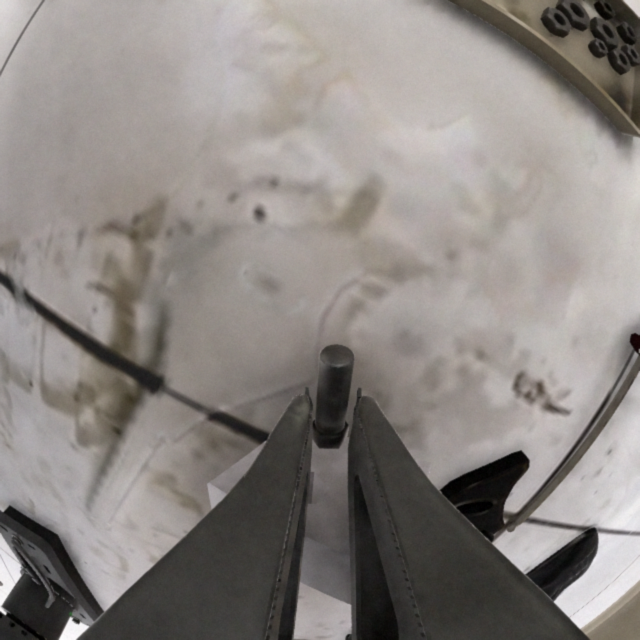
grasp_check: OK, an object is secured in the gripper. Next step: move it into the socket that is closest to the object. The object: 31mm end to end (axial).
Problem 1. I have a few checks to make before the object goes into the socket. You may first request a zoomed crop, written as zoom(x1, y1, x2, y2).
zoom(180, 280, 430, 530)
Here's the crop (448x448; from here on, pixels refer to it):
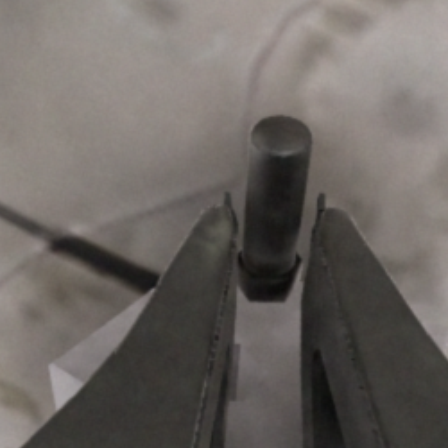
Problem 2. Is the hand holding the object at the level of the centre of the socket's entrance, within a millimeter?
No
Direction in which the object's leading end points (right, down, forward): [-0.05, 0.84, 0.54]
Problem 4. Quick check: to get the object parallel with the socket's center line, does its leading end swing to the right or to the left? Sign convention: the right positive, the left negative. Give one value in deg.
-1
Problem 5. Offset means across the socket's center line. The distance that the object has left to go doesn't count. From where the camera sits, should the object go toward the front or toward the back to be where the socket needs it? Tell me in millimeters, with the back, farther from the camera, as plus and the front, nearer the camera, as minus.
-4.6 mm
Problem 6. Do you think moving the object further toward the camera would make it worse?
No
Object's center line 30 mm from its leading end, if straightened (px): (283, 108)
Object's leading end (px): (265, 281)
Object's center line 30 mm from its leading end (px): (281, 140)
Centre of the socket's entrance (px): (216, 369)
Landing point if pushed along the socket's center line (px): (257, 355)
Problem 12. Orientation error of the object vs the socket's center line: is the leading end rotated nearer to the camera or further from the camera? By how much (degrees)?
Further, 18 degrees
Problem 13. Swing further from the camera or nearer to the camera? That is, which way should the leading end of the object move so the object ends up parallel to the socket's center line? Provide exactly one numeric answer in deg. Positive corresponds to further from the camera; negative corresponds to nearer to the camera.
-18
